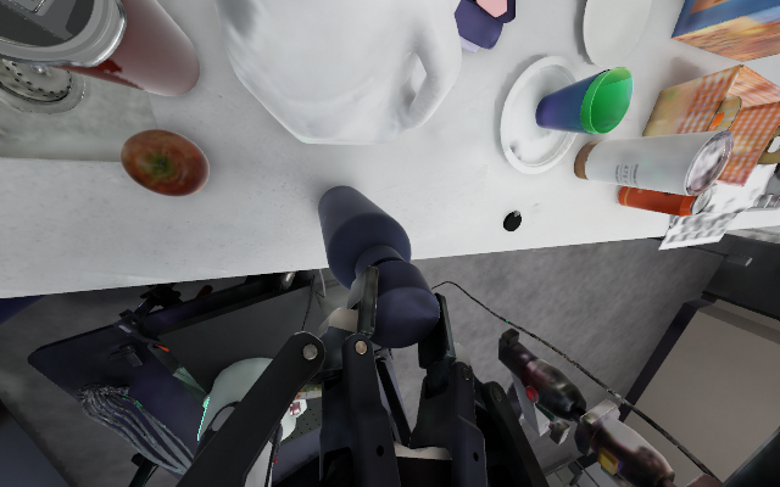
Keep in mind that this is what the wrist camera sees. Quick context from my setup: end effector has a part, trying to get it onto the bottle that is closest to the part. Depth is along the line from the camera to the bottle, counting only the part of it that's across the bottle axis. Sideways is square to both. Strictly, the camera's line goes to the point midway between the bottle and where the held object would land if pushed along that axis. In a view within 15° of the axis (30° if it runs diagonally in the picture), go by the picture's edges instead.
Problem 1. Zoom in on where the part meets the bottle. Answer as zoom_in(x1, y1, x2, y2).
zoom_in(330, 220, 460, 350)
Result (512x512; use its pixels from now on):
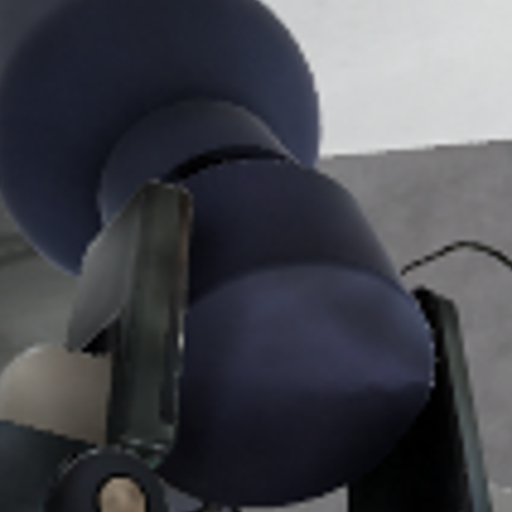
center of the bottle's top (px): [227, 242]
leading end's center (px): [246, 273]
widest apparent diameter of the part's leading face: 267 px
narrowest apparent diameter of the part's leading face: 216 px
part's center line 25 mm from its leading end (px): [281, 383]
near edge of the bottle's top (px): [178, 163]
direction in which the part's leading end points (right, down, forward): [-0.18, -0.41, 0.90]
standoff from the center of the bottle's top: 12.3 mm
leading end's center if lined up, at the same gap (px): [251, 281]
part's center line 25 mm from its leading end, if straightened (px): [307, 372]
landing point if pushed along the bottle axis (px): [223, 235]
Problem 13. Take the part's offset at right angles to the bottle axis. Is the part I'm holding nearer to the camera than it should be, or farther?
It's nearer than it should be.
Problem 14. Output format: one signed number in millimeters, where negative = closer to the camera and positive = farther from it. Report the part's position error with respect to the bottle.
-1.8
